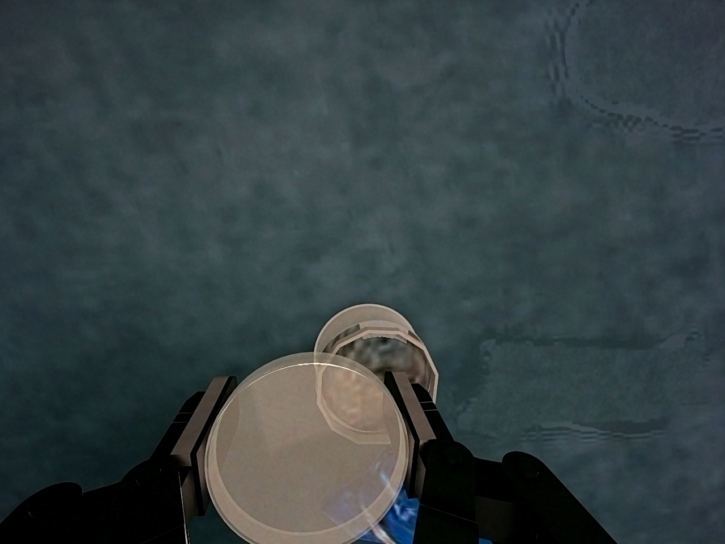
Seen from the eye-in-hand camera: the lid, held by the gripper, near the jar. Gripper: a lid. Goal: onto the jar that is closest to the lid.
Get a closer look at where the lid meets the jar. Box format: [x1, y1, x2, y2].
[40, 154, 430, 544]
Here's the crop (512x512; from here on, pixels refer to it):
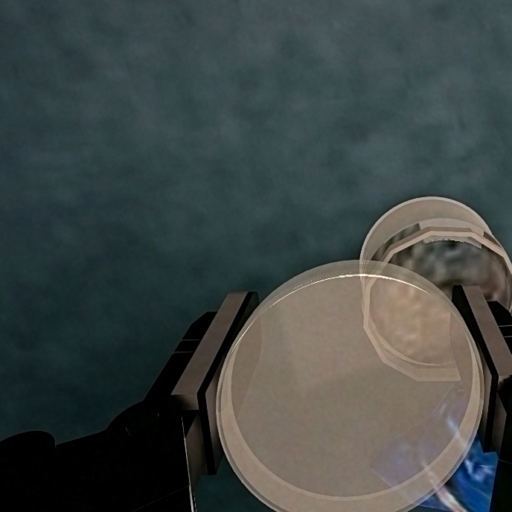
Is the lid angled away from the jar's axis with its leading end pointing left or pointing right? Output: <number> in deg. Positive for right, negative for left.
-1
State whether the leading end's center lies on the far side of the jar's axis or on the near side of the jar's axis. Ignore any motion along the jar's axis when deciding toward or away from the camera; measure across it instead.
Near side
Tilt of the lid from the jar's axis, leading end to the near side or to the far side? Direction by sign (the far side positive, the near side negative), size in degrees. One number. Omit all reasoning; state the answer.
6
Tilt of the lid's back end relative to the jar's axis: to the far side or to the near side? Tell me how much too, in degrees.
Near side, 6°
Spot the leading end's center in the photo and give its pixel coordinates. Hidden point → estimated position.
(356, 381)
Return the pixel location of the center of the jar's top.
(444, 308)
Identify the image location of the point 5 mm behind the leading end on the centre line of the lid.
(355, 394)
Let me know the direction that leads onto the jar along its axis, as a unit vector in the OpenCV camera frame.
[-0.12, -0.15, 0.98]
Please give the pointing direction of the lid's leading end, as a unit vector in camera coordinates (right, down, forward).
[-0.12, -0.05, 0.99]
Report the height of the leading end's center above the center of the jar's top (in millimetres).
33 mm
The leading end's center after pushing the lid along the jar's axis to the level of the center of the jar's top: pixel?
(359, 311)
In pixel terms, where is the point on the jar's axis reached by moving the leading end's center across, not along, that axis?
(467, 375)
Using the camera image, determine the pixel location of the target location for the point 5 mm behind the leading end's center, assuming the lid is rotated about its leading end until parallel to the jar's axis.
(355, 396)
